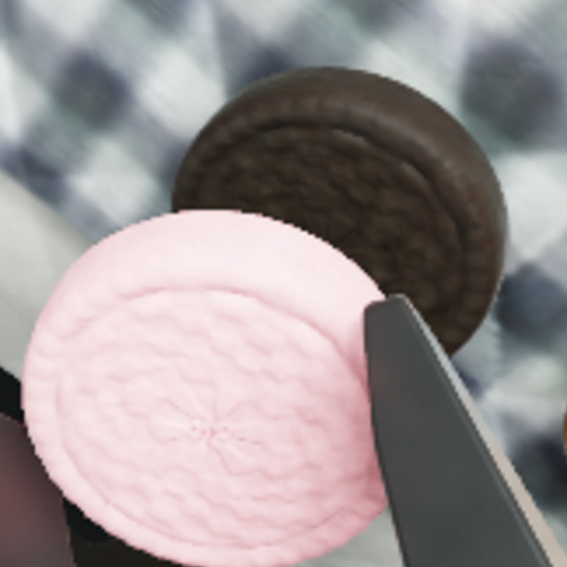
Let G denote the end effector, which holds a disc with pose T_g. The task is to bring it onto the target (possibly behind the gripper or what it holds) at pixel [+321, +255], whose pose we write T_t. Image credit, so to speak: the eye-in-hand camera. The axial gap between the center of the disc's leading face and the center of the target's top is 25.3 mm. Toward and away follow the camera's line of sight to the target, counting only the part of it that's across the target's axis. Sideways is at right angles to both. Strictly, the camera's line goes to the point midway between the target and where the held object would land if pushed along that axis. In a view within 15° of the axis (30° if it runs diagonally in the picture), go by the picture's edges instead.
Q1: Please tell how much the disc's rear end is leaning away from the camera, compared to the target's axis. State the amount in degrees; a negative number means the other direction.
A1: -7
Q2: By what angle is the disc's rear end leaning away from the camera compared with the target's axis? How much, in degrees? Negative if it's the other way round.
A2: -7
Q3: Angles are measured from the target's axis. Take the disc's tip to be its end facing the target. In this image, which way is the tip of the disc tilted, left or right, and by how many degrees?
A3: Left, 9 degrees
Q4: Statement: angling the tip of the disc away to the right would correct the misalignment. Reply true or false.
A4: true
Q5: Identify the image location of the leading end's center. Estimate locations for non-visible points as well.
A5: [225, 371]
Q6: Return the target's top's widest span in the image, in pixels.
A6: 339 px
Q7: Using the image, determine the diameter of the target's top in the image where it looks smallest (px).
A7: 273 px
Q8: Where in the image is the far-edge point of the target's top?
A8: [257, 364]
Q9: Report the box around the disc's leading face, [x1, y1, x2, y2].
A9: [45, 205, 416, 513]
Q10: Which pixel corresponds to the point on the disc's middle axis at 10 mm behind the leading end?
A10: [209, 431]
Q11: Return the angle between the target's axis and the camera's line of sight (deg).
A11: 36°
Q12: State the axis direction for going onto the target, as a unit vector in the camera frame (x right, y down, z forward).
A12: [0.37, -0.51, 0.78]
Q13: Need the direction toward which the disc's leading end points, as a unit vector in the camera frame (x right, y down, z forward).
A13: [0.18, -0.49, 0.85]
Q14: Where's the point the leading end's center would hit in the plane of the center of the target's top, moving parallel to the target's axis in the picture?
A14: [297, 249]
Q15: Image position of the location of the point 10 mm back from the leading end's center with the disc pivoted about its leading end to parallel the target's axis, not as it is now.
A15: [190, 431]
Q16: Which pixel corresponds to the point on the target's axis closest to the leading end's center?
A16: [252, 379]
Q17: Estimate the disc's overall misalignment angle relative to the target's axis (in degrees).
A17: 12°
